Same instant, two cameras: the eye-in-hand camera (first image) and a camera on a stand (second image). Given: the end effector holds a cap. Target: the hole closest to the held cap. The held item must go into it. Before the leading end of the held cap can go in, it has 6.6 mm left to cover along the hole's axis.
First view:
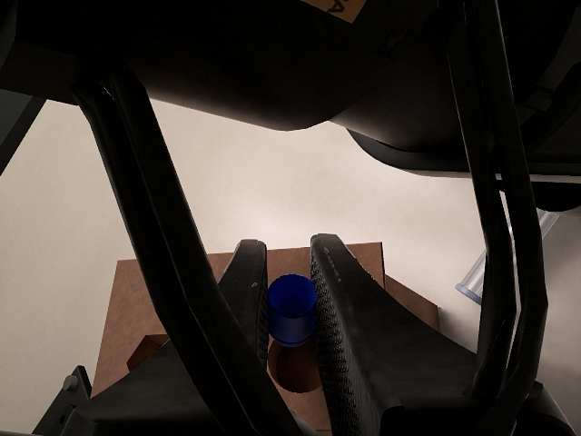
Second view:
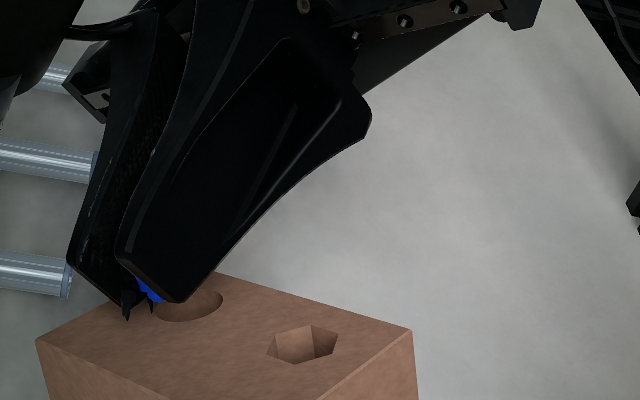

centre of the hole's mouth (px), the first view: (301, 357)
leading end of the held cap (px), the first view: (291, 328)
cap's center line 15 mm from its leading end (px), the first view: (292, 298)
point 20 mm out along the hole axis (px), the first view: (285, 334)
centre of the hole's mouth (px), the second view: (188, 305)
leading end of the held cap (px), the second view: (171, 291)
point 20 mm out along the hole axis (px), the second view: (174, 233)
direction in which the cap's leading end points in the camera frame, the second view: [0.38, 0.87, 0.32]
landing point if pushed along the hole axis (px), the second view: (175, 315)
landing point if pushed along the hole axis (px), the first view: (296, 336)

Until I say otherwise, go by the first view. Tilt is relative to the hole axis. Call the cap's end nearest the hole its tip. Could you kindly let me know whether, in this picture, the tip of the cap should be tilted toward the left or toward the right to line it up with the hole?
The tip should be tilted toward the right.

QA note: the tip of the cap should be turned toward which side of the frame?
Right

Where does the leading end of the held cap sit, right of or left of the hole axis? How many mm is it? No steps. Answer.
left, 1.2 mm

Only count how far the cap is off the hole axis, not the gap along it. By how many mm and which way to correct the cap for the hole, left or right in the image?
1.2 mm right

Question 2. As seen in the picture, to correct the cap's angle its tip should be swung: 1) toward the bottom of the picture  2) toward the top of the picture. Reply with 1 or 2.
2

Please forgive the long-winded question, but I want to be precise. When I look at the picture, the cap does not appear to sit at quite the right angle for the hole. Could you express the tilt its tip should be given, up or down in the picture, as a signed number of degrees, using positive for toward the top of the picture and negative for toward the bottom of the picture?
+9°

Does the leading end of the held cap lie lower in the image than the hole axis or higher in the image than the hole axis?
higher

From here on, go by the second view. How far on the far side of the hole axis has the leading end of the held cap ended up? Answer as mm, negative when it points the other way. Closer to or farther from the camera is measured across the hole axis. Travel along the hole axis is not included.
-4.2
